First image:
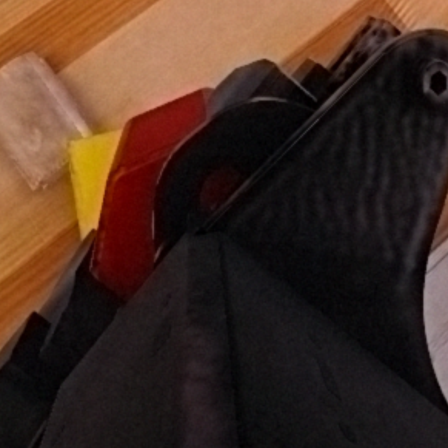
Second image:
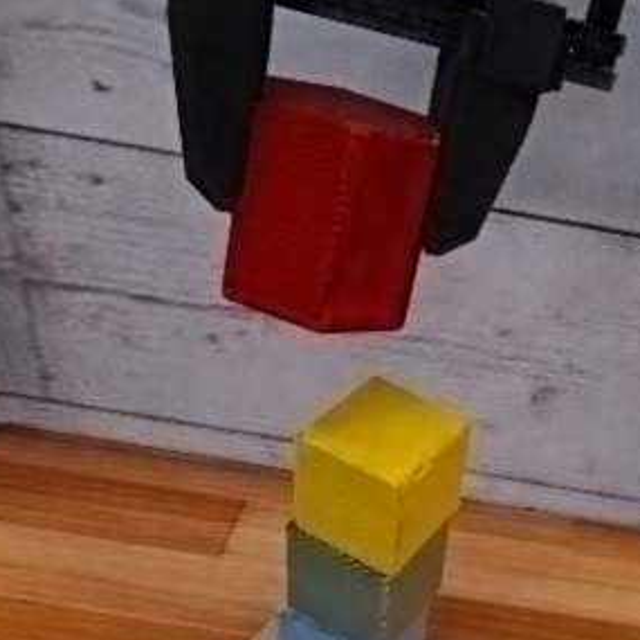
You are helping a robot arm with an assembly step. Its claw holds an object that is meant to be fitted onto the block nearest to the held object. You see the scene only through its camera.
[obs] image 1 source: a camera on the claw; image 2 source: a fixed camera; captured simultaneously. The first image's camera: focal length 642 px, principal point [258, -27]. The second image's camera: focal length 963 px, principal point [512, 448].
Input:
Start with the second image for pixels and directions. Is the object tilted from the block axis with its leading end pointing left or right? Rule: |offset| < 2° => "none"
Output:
left
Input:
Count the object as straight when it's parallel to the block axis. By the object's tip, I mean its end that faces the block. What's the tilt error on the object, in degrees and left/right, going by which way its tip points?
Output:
8° left
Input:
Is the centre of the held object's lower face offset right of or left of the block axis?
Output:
left
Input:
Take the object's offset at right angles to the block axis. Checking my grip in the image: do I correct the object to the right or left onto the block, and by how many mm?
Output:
Right, 17.2 mm
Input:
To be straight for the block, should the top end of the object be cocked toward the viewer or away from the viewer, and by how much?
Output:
Toward the viewer, 13°
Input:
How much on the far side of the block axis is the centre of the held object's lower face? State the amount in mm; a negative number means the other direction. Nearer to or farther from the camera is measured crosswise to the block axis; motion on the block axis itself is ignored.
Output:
12.7
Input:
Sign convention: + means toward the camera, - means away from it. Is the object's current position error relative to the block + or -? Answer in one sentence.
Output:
The error is -.
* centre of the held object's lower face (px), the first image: [195, 170]
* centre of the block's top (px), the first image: [123, 182]
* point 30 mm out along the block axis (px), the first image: [104, 191]
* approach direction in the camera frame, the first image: [-0.06, 0.25, 0.97]
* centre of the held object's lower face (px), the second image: [313, 298]
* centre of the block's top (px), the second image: [386, 425]
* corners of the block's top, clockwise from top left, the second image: [294, 432], [373, 371], [473, 418], [401, 487]
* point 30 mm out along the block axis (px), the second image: [396, 311]
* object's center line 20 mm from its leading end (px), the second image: [330, 207]
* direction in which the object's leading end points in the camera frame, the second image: [-0.26, 0.87, 0.42]
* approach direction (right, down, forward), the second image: [-0.15, 0.75, 0.64]
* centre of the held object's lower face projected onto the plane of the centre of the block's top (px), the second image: [311, 386]
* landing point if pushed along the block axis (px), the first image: [198, 166]
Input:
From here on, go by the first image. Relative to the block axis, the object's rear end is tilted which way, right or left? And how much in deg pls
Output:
4° right
